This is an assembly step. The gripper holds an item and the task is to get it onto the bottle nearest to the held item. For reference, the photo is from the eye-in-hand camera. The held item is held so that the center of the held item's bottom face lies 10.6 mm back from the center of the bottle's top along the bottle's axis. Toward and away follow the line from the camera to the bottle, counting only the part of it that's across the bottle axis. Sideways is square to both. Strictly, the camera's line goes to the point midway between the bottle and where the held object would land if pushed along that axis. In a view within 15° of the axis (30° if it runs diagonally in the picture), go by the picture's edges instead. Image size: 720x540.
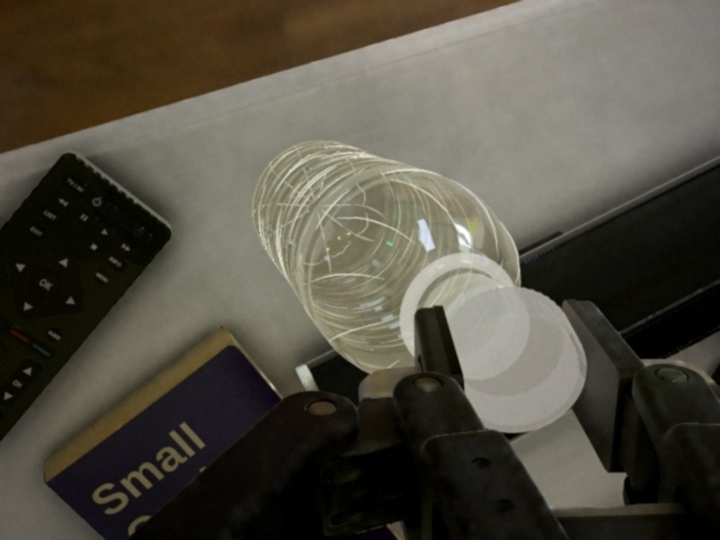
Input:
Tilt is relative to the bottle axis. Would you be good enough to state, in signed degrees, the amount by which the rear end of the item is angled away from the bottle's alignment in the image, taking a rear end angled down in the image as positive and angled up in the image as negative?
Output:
+15°
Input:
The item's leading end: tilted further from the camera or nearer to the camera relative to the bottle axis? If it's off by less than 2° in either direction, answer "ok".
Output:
further
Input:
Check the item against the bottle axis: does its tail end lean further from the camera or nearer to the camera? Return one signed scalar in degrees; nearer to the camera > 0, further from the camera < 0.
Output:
8
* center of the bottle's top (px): (484, 332)
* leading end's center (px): (506, 346)
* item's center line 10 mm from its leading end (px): (515, 368)
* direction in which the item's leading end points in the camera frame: [0.00, -0.37, 0.93]
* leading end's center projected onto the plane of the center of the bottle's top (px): (485, 330)
